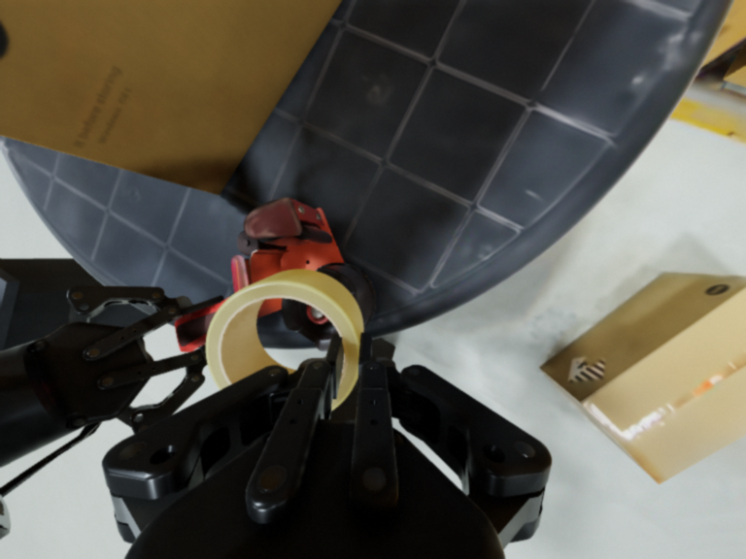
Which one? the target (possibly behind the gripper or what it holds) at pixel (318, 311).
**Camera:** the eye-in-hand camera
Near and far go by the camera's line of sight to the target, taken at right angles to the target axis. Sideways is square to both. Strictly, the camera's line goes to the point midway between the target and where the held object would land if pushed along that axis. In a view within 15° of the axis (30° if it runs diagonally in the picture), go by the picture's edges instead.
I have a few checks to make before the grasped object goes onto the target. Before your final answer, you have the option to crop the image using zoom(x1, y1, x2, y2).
zoom(180, 230, 370, 420)
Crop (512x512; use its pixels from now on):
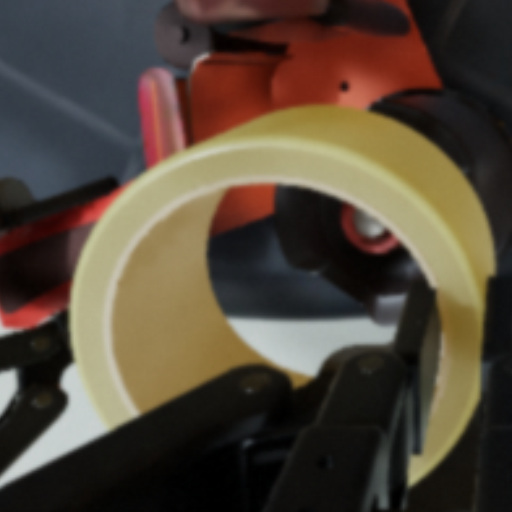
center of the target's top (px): [373, 218]
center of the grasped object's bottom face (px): [333, 263]
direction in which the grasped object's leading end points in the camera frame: [-0.01, -0.19, 0.98]
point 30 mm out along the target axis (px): [329, 241]
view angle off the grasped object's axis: 26°
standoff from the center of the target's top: 10.3 mm
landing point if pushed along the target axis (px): [348, 255]
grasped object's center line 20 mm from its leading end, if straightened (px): [300, 283]
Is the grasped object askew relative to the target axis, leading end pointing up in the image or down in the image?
up
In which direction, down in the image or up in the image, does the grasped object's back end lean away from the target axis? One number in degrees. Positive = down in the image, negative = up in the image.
11
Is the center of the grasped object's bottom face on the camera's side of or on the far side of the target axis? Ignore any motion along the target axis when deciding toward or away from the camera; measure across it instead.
far side
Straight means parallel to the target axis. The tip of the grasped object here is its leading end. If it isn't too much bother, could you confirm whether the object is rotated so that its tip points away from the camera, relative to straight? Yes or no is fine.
Yes
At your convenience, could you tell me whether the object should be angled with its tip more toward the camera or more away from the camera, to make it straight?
Toward
